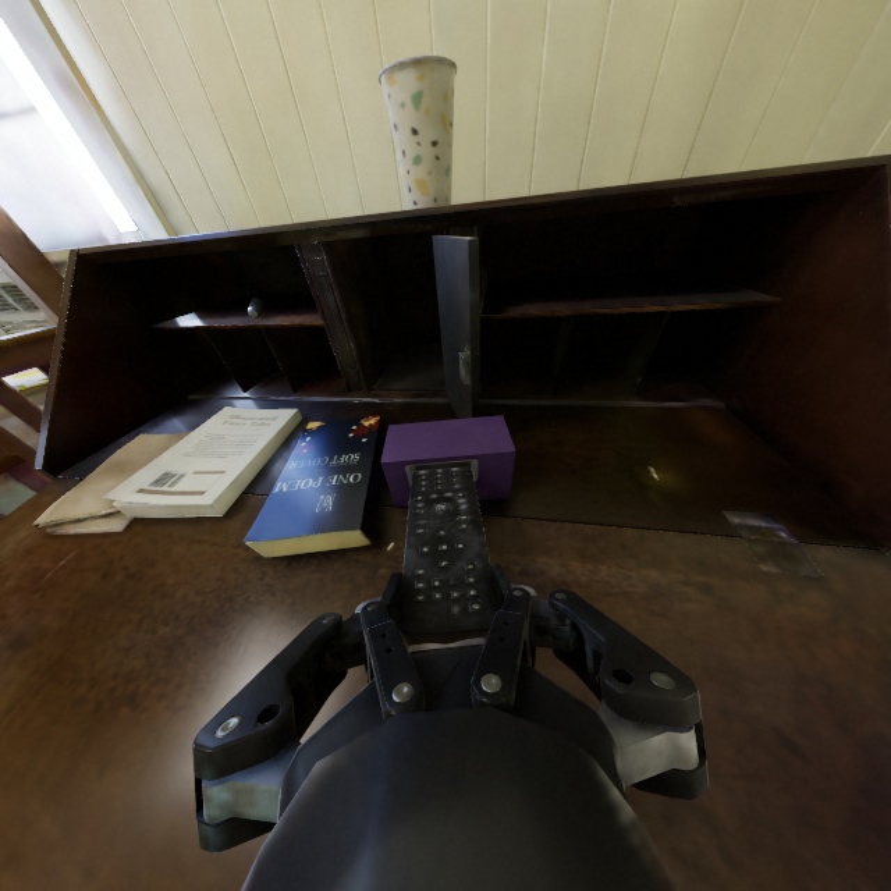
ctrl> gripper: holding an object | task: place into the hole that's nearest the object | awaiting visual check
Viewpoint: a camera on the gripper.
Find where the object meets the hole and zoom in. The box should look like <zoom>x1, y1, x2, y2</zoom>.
<zoom>250, 410, 560, 720</zoom>
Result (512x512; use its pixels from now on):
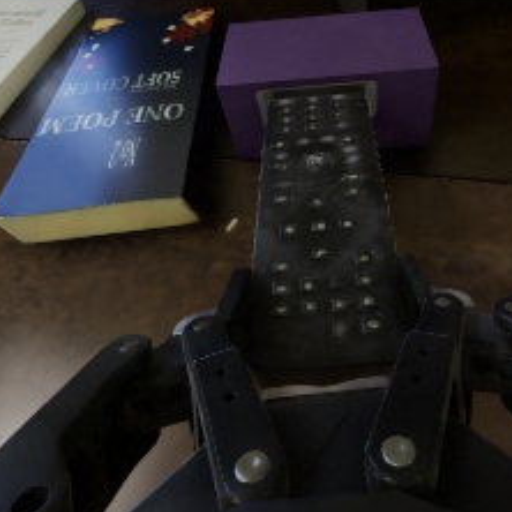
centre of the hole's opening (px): [318, 104]
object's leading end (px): [318, 109]
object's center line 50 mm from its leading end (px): [321, 177]
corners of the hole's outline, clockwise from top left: [262, 92], [369, 83], [370, 116], [270, 124]
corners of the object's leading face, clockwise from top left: [270, 99], [363, 91], [363, 118], [275, 126]
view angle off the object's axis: 43°
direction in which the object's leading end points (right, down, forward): [-0.04, -0.59, 0.80]
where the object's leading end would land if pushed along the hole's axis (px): [317, 101]
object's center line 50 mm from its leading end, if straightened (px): [321, 181]
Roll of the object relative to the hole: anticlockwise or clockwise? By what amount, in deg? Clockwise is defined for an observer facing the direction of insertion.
clockwise, 1°
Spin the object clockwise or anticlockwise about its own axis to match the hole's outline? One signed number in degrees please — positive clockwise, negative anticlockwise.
-1
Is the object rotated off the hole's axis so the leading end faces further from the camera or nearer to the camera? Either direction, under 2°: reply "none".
further
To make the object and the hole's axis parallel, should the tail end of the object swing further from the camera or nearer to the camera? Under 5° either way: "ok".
ok
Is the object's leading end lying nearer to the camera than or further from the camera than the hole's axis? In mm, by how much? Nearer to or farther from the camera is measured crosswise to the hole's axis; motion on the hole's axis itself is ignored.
nearer, 3 mm
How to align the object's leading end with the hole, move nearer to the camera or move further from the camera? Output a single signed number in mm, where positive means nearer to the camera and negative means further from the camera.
-3
